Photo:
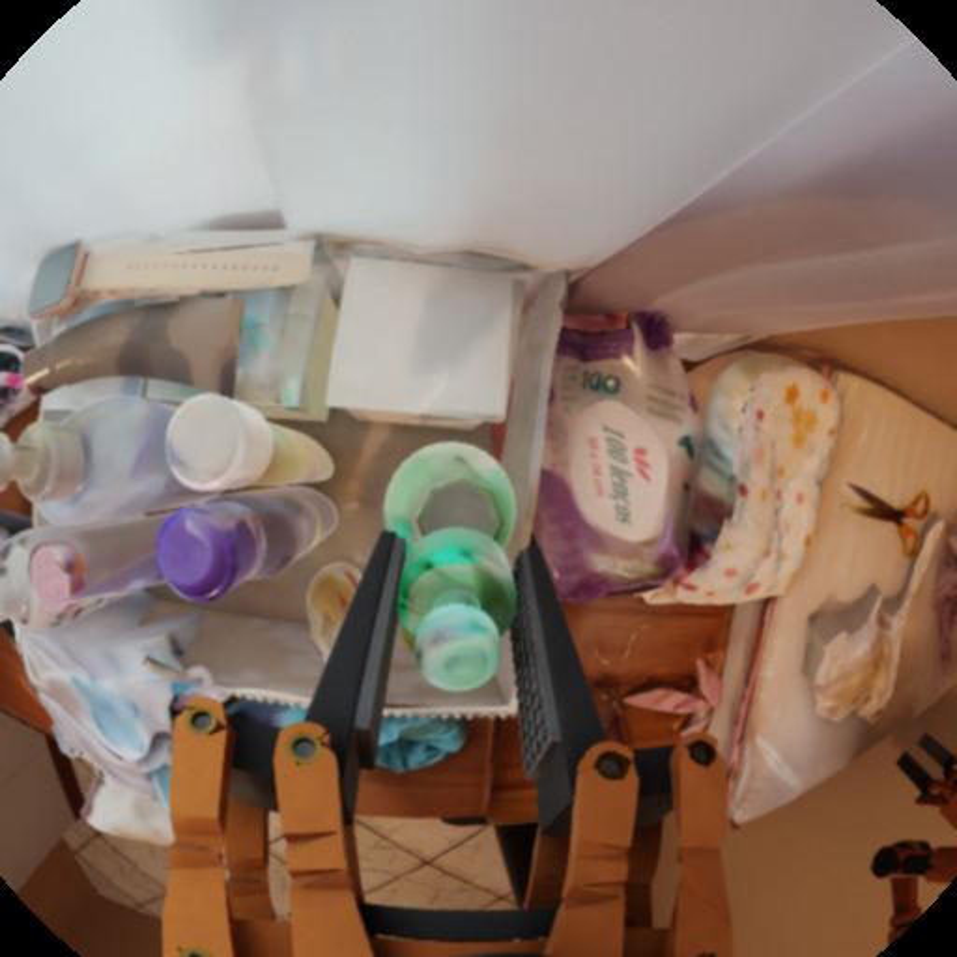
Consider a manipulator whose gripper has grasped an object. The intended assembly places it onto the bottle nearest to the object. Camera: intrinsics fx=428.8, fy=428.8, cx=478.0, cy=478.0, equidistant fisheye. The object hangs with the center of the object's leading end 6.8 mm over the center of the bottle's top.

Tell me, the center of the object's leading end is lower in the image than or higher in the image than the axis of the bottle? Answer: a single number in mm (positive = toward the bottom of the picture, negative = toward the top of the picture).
16
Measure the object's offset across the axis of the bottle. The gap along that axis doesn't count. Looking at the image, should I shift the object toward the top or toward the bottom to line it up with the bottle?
Shift it toward the top of the image.
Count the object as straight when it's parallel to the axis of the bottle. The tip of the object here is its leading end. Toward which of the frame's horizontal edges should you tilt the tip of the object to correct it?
Toward the bottom edge
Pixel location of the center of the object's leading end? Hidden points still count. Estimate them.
(457, 577)
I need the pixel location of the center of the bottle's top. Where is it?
(461, 521)
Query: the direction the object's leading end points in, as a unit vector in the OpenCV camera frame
[-0.05, -0.25, 0.97]
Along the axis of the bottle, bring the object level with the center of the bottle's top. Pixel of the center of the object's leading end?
(454, 572)
